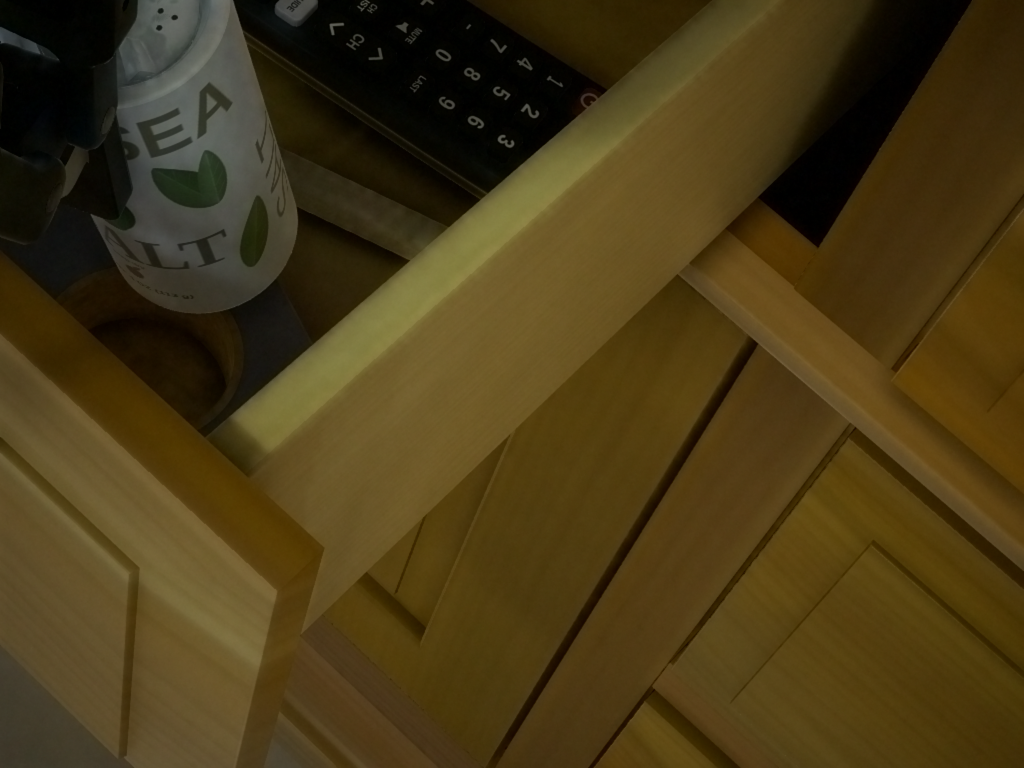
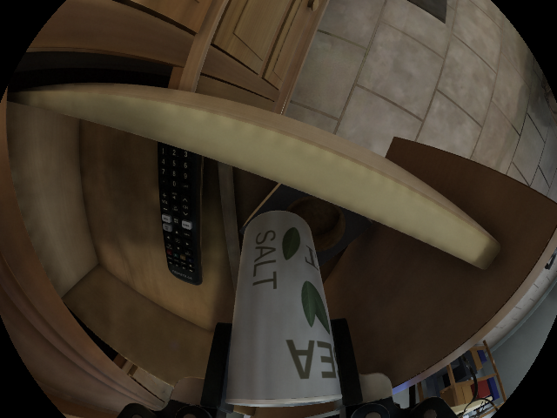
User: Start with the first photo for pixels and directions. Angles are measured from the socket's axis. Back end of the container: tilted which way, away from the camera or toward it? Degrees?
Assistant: Toward the camera, 7.8°

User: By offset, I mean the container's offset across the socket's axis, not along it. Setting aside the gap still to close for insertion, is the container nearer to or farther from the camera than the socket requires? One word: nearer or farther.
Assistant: farther

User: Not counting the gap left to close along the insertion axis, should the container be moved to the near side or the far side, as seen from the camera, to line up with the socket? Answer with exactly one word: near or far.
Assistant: near

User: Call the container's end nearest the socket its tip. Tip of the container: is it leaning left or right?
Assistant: Right.

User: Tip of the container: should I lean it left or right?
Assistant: Left.

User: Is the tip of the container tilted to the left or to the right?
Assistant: The tip is tilted to the right.

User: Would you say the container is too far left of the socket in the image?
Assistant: No

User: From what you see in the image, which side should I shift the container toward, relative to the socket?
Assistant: The left
